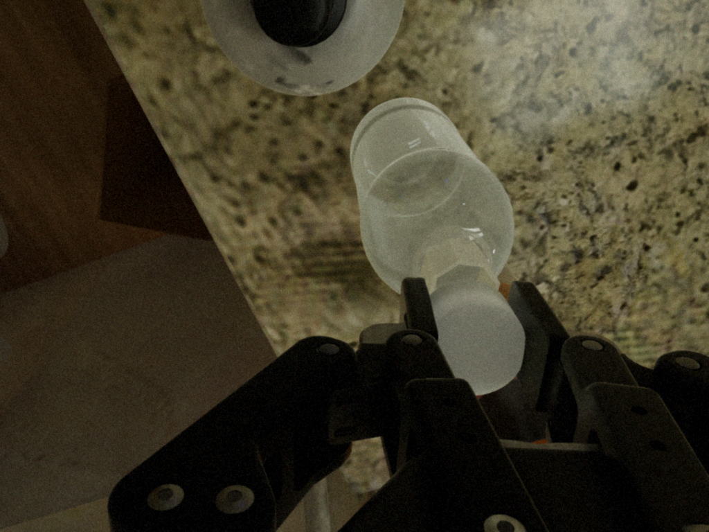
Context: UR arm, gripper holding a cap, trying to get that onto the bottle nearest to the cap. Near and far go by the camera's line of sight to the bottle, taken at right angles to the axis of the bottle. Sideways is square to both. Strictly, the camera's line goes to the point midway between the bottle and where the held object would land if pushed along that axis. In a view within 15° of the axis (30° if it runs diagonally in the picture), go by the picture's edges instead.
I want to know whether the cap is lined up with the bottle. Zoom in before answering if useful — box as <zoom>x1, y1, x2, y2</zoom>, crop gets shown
<zoom>370, 200, 560, 390</zoom>
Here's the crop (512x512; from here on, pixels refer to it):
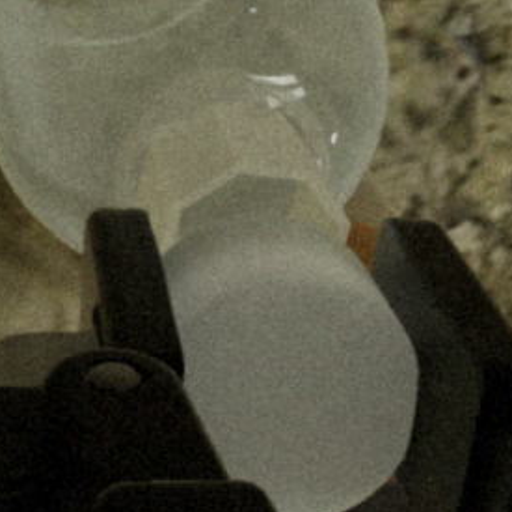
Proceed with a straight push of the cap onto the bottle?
Not yet. Tilt the cap's tail end 12 degrees away from the camera, pivoting on its leading end. Move the cap 4 mm right and 2 mm towards the camera. Then slide it straight on.
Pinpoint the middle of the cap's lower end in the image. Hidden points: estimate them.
[253, 335]
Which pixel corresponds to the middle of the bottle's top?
[253, 248]
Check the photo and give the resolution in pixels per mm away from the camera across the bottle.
7.0
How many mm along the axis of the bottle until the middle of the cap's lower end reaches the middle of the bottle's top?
13 mm
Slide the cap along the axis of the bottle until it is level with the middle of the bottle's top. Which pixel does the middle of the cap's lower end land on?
[230, 275]
